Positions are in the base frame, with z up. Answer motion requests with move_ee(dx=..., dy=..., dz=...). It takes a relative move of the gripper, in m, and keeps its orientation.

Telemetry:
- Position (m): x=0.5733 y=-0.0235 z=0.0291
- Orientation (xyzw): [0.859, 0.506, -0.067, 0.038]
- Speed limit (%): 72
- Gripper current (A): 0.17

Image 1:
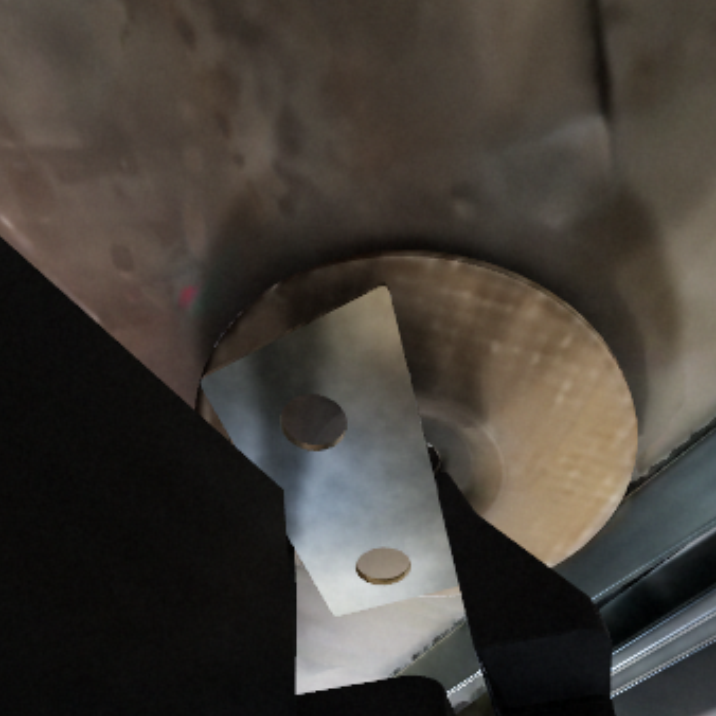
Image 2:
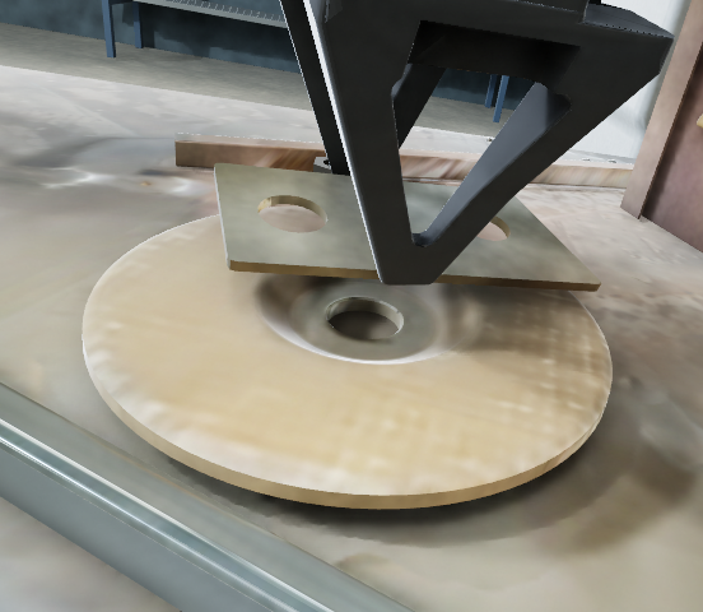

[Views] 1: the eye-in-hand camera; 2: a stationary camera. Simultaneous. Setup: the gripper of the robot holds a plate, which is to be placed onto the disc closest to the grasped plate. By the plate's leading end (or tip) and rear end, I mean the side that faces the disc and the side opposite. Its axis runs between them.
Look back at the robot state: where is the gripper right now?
x=0.5733 y=-0.0235 z=0.0291
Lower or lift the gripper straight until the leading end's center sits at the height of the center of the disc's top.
move_ee(dx=0.0000, dy=0.0000, dz=-0.0156)
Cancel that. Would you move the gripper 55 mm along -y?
move_ee(dx=0.0000, dy=-0.0550, dz=0.0000)
